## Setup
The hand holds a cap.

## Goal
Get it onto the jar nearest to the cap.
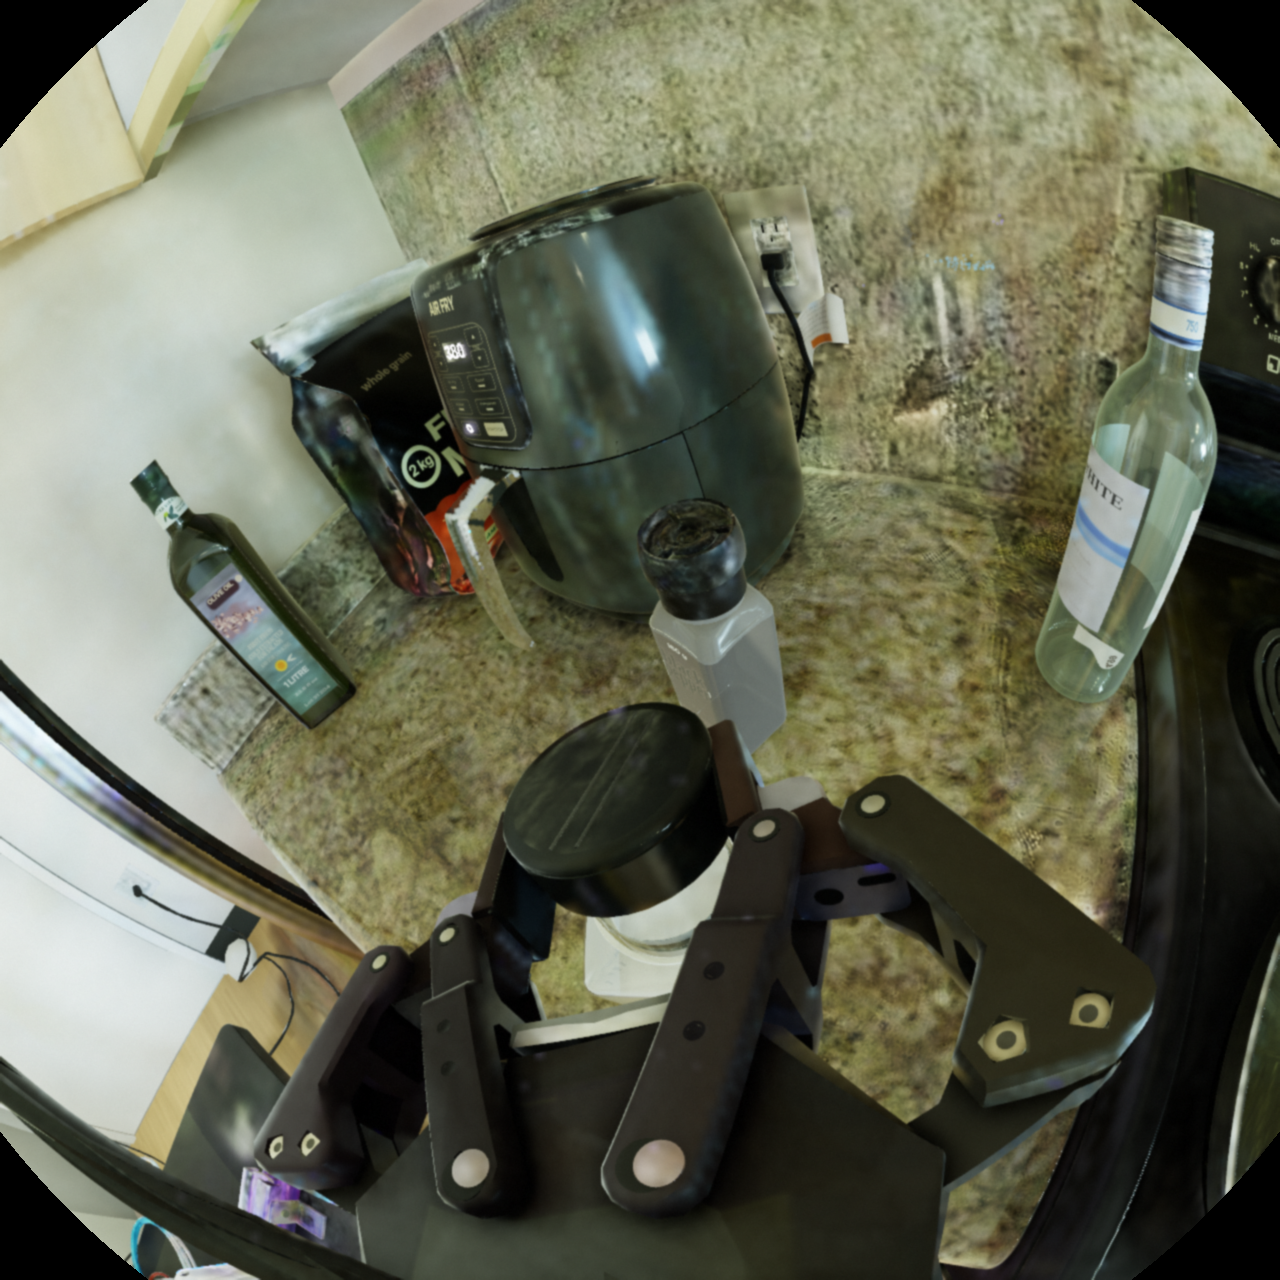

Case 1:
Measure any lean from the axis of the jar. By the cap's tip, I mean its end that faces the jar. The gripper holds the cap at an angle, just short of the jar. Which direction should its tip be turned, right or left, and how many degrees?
Left, 11 degrees

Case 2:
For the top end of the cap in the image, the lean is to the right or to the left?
left

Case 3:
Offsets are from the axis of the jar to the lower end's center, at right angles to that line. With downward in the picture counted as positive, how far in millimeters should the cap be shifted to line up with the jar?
-1.5 mm

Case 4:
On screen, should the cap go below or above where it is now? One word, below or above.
above

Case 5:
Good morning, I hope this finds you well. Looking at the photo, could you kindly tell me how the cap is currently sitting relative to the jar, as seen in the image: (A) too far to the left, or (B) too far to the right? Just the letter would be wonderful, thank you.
B

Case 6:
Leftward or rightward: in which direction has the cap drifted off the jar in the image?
Rightward

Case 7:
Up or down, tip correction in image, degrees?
Up 18°
